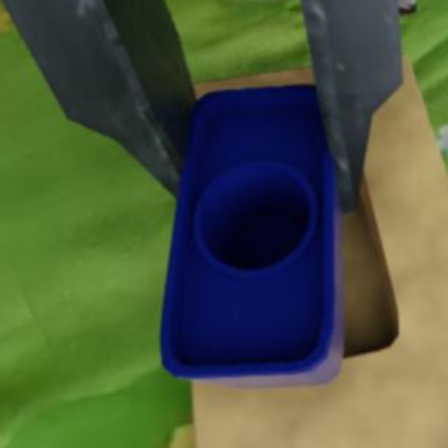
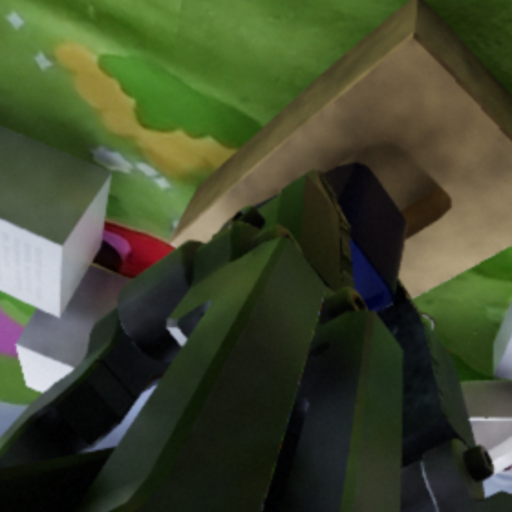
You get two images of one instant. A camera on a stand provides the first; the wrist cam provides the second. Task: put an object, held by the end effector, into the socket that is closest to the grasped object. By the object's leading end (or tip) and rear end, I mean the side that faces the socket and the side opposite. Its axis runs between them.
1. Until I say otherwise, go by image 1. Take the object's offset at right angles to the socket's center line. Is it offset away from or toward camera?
Toward

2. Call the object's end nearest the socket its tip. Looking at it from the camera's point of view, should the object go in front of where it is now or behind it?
behind

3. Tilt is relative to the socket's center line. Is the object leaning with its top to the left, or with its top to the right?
Top to the left

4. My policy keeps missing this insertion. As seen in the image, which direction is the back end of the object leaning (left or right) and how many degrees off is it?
Left, 7 degrees

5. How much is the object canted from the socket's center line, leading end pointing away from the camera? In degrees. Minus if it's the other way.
2

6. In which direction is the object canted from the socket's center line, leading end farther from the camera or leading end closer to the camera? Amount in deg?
2° farther

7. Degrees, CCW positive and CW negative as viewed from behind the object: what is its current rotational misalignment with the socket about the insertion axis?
-10°

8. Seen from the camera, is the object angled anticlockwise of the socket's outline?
No

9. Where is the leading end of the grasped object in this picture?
(284, 261)

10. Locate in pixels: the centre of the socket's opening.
(314, 237)

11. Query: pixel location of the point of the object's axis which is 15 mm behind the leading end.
(266, 233)

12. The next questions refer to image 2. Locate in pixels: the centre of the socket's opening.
(347, 221)

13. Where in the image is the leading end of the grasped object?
(311, 224)

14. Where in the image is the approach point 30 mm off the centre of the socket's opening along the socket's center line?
(327, 314)

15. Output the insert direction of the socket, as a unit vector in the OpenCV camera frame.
[0.19, -0.68, 0.71]

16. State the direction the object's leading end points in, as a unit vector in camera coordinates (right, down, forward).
[0.29, -0.62, 0.73]

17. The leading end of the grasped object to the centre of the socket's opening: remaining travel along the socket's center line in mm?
3 mm

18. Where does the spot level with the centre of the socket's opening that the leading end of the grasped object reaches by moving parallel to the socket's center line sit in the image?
(314, 215)

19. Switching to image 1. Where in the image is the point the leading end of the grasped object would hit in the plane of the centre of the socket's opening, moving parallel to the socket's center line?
(285, 267)

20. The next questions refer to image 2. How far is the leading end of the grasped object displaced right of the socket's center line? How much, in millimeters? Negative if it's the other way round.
-8

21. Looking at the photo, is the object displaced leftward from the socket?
Yes
